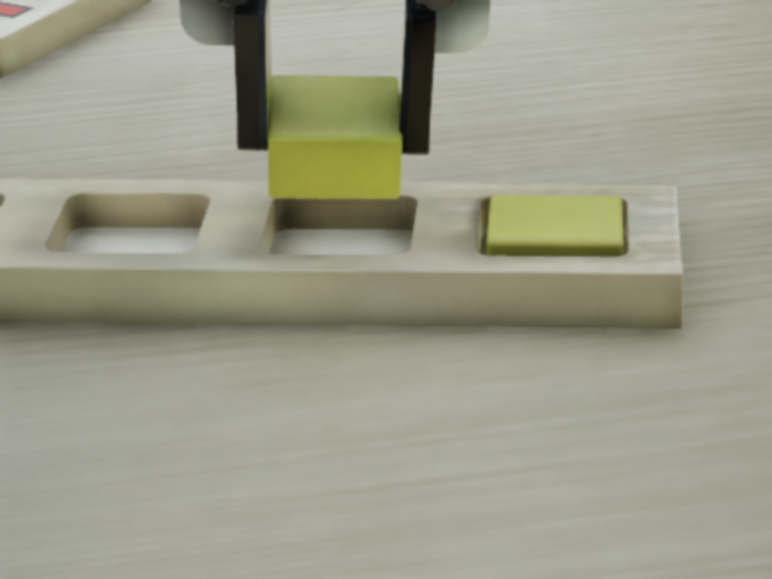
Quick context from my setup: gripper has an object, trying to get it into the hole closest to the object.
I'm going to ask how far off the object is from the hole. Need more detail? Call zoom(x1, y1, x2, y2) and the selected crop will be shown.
zoom(160, 10, 470, 320)
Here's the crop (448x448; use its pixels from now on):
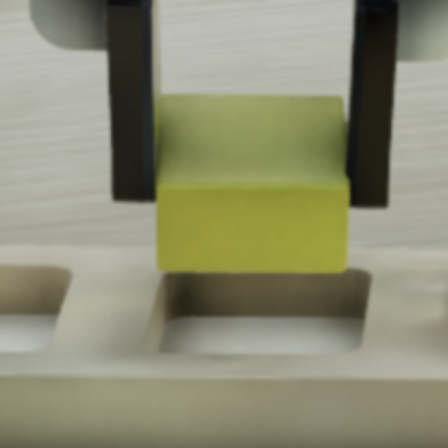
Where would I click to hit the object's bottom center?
(250, 226)
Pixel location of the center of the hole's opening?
(259, 309)
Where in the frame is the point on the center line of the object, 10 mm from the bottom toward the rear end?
(251, 173)
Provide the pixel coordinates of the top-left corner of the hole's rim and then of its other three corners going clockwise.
(164, 266), (373, 267), (359, 354), (139, 352)
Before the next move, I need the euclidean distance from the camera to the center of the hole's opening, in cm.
62.8 cm
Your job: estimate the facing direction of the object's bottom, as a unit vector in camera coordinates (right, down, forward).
[-0.03, 0.83, 0.55]
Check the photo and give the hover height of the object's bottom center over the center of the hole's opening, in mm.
13.7
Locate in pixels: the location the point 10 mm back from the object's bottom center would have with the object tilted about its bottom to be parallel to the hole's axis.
(248, 169)
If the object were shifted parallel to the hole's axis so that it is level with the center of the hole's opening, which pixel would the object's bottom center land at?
(253, 303)
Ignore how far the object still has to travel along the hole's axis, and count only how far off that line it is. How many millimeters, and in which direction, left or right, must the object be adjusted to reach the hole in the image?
1.0 mm, right
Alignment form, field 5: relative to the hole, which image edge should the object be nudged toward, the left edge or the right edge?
Right edge
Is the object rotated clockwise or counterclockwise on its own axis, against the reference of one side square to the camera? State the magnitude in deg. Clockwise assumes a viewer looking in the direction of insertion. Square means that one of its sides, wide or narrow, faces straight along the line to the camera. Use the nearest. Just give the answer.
1° counterclockwise
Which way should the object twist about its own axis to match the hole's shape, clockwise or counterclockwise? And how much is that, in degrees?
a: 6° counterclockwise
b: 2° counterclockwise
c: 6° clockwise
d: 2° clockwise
c
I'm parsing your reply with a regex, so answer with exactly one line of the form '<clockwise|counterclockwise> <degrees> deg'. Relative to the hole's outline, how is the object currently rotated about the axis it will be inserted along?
counterclockwise 6 deg
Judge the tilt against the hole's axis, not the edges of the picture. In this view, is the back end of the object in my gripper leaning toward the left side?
No
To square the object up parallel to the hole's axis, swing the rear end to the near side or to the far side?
Far side
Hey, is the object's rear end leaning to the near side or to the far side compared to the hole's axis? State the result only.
Near side
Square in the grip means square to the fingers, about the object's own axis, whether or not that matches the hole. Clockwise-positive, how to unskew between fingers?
+2°
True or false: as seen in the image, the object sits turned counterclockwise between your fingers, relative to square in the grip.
True
